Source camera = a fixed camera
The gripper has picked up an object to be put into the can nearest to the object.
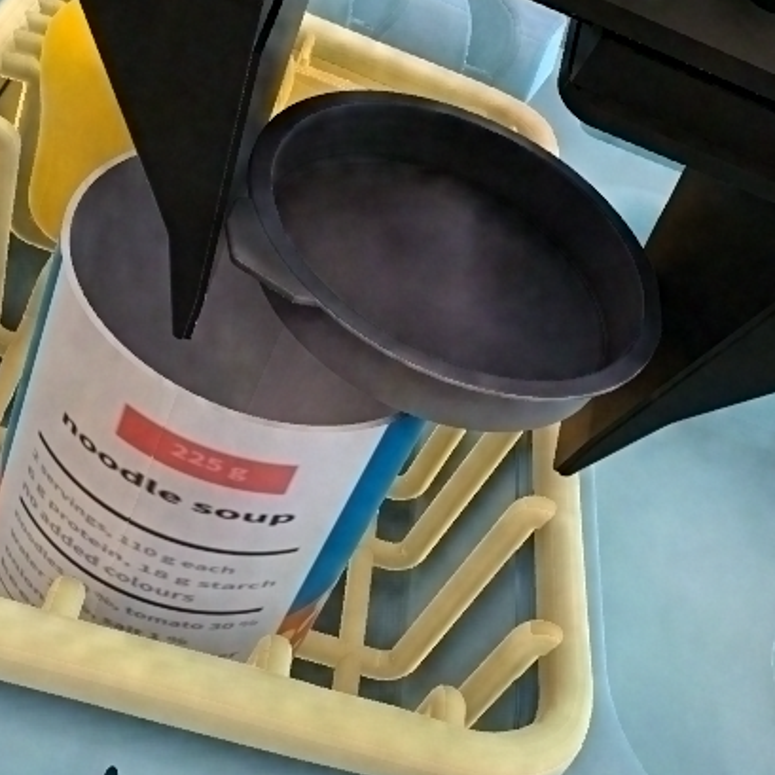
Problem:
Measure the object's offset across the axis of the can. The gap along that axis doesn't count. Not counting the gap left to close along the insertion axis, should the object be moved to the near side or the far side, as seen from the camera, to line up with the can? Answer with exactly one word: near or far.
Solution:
near

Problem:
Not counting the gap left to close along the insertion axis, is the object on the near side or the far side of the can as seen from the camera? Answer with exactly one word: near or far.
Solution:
far

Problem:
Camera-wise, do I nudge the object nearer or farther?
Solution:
nearer

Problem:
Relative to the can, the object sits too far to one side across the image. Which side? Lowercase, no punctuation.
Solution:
right

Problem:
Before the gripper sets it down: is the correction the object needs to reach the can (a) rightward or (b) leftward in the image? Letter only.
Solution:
b
